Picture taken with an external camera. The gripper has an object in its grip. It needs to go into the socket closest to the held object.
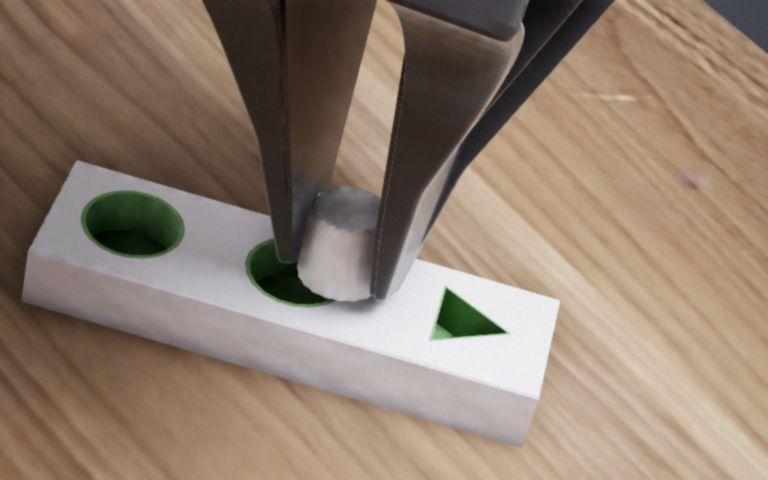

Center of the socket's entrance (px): (297, 271)
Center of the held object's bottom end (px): (341, 273)
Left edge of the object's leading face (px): (297, 265)
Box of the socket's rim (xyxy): [249, 240, 344, 304]
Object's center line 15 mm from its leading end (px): (350, 212)
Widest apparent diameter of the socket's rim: 96 px
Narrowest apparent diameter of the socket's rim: 62 px
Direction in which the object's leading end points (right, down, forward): [-0.13, 0.79, 0.60]
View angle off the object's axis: 52 degrees
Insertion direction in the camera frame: [-0.20, 0.75, 0.63]
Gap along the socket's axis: 1.9 mm
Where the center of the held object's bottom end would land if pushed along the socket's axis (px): (339, 280)
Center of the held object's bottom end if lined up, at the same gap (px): (298, 264)
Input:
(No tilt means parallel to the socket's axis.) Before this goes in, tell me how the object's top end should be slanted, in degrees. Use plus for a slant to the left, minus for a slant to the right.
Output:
-5°
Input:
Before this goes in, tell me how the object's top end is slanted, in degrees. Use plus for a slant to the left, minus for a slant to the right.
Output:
+5°
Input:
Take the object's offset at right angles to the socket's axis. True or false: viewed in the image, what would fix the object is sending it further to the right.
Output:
False
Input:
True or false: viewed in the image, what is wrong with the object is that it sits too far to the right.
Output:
True
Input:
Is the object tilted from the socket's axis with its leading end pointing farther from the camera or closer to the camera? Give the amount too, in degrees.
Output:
Closer, 2 degrees
